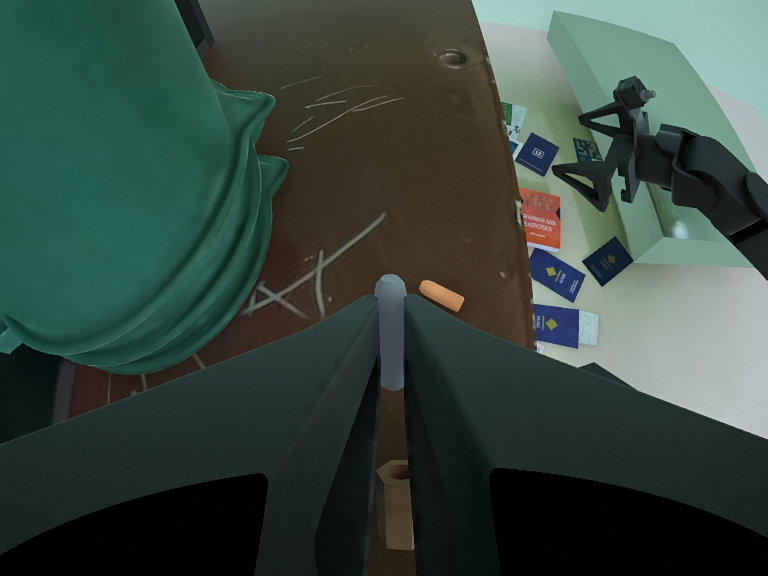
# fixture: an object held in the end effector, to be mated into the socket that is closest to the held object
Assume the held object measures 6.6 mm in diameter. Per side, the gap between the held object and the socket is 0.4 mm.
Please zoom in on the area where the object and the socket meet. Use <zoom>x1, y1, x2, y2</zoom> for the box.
<zoom>200, 180, 550, 530</zoom>
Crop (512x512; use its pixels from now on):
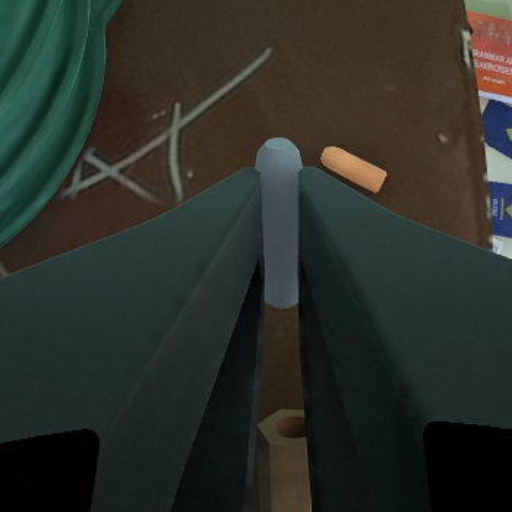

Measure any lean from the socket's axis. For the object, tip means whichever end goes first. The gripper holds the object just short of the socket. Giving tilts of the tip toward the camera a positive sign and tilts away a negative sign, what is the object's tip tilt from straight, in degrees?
-23°

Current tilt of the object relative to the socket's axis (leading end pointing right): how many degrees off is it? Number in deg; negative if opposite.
0
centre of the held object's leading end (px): (282, 296)
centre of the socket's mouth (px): (294, 427)
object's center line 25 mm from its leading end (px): (278, 162)
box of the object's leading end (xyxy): [262, 283, 302, 310]
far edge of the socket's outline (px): (294, 416)
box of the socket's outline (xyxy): [273, 416, 315, 438]
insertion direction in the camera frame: [0.03, 1.00, 0.08]
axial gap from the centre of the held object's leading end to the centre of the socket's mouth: 26.1 mm
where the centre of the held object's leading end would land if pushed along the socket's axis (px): (285, 428)
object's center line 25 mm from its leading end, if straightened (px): (278, 144)
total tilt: 23°
